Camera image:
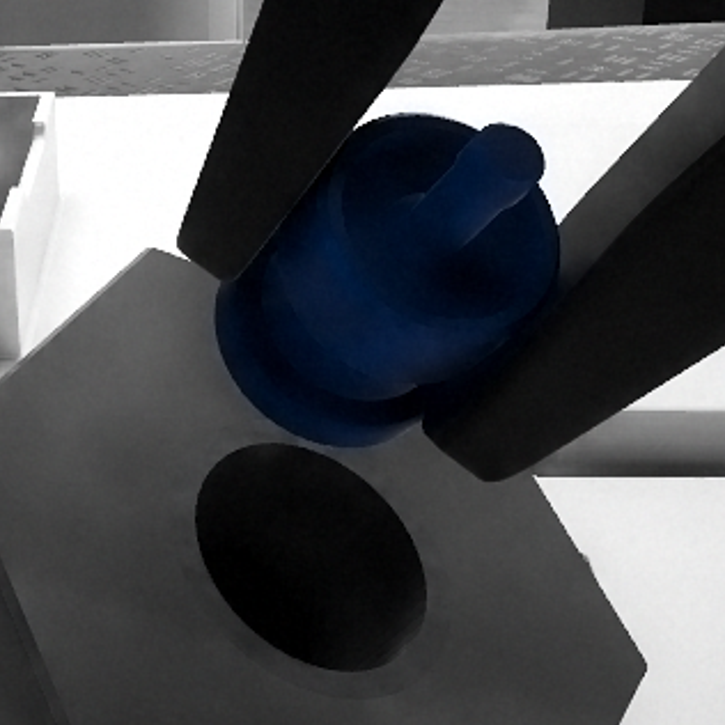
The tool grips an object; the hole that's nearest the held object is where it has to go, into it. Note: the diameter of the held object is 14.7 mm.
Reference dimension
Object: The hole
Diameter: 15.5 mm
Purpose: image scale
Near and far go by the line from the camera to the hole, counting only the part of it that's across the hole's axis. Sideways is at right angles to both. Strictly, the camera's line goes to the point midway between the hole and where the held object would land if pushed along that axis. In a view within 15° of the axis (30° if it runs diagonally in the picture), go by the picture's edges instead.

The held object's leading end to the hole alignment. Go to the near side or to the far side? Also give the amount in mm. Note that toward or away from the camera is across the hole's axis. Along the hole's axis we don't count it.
7 mm to the near side
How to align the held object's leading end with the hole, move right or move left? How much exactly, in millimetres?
8 mm right
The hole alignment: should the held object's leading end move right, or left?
Right
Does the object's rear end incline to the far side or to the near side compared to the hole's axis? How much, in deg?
16.7° to the near side
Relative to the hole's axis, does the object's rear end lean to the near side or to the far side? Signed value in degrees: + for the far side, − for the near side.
-16.7
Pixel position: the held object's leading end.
(328, 335)
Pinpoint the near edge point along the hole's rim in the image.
(247, 626)
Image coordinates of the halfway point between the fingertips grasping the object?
(342, 370)
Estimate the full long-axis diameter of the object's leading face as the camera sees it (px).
247
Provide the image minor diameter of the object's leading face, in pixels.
206
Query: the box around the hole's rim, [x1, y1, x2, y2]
[195, 442, 426, 671]
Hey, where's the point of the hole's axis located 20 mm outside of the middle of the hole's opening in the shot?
(512, 360)
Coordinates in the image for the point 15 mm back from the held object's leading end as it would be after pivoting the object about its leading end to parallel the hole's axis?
(472, 171)
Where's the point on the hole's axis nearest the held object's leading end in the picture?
(376, 491)
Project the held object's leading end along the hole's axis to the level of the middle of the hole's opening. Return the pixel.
(270, 401)
